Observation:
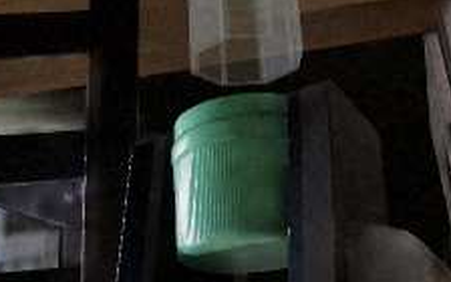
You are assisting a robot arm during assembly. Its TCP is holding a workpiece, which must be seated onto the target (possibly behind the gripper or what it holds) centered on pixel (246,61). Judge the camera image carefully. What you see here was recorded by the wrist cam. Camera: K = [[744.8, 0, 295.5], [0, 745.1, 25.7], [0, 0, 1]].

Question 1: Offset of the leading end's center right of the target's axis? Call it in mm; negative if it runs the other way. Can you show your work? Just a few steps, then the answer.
Leading end at [247, 123], target at [246, 61]
Gap along the axis ≈ 9.5 mm
Pushed straight on, it lands at [243, 74]
Its miss has a component of 3.2 px left
Scale that way ≈ 5.7 px/mm
Offset = 3.2 / 5.7 = 0.6 mm
Answer: -0.6

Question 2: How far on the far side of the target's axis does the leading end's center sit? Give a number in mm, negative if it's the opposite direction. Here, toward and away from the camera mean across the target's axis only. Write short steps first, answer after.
Leading end at [247, 123], target at [246, 61]
Gap along the axis ≈ 9.5 mm
Pushed straight on, it lands at [243, 74]
Its miss has a component of 12.3 px farther from the camera
Scale that way ≈ 2.58 px/mm
Offset = 12.3 / 2.58 = 4.8 mm
Answer: +4.8
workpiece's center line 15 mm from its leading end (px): [253, 208]
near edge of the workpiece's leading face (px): [244, 92]
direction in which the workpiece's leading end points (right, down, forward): [-0.11, -0.86, 0.50]
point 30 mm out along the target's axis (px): [258, 235]
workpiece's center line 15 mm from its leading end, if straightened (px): [253, 209]
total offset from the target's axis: 4.8 mm
